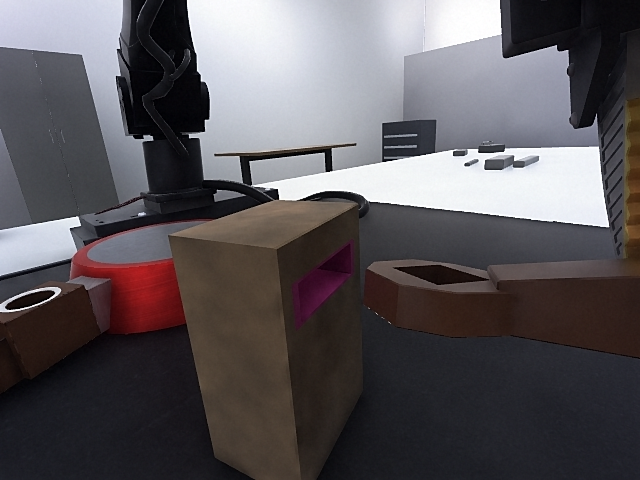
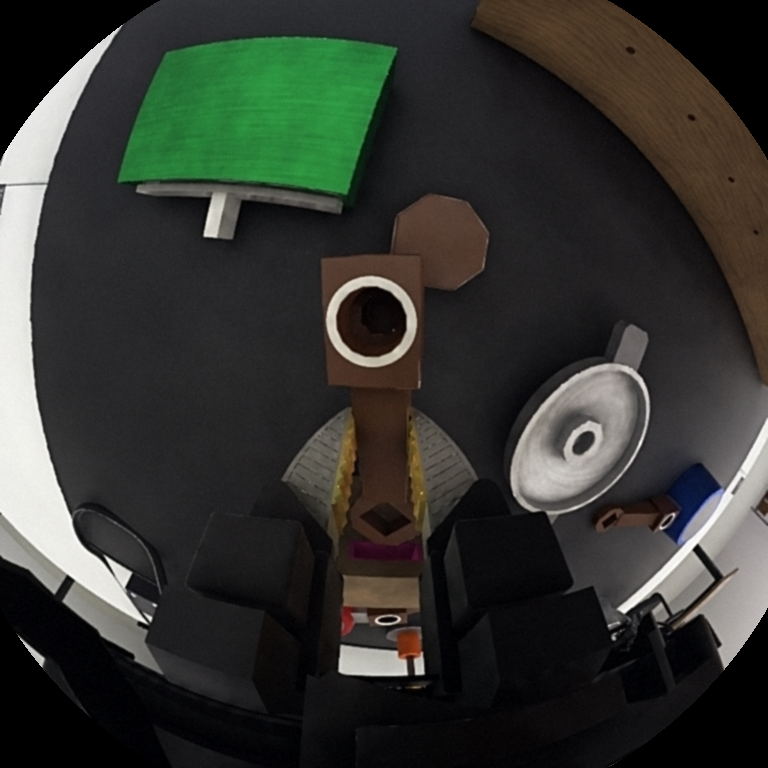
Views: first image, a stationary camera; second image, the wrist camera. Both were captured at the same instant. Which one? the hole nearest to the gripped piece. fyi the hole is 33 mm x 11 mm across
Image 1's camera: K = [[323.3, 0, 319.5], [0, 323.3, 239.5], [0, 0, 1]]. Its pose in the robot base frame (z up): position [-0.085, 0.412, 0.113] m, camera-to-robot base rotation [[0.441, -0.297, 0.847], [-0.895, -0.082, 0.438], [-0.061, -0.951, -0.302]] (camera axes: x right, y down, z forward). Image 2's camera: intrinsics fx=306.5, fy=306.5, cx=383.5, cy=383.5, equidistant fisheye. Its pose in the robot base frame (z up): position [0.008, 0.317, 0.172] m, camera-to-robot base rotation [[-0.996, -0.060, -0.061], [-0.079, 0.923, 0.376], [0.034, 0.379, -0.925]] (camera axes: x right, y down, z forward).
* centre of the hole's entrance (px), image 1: [329, 277]
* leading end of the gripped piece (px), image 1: [368, 282]
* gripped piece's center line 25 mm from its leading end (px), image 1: [466, 296]
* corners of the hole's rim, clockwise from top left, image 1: [297, 283], [350, 242], [351, 273], [301, 322]
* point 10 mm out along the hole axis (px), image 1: [361, 282]
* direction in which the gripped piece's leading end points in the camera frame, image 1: [-0.93, -0.10, 0.35]
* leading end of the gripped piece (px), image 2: [387, 537]
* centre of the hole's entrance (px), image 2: [386, 551]
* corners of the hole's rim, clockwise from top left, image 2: [354, 541], [416, 543], [418, 559], [353, 557]
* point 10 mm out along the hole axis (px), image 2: [388, 539]
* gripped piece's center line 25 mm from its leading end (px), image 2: [386, 500]
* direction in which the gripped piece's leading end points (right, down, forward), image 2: [0.01, 0.94, 0.34]
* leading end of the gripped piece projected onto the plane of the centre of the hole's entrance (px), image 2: [384, 551]
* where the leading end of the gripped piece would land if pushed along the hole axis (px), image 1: [330, 276]
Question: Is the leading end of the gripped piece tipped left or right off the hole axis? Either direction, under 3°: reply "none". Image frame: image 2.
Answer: right
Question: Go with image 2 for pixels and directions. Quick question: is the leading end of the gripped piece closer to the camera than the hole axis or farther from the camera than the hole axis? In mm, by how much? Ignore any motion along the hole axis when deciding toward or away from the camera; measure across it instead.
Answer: 0.3 mm closer
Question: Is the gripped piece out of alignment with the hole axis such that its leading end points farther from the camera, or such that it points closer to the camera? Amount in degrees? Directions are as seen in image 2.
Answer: 1° closer
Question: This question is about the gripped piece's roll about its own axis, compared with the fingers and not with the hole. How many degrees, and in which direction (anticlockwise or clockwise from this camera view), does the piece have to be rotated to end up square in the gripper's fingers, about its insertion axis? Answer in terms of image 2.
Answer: 9°, anticlockwise
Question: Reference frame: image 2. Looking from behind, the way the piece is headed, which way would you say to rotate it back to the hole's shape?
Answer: Counterclockwise.
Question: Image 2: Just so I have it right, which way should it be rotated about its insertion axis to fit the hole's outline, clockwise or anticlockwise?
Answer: Anticlockwise
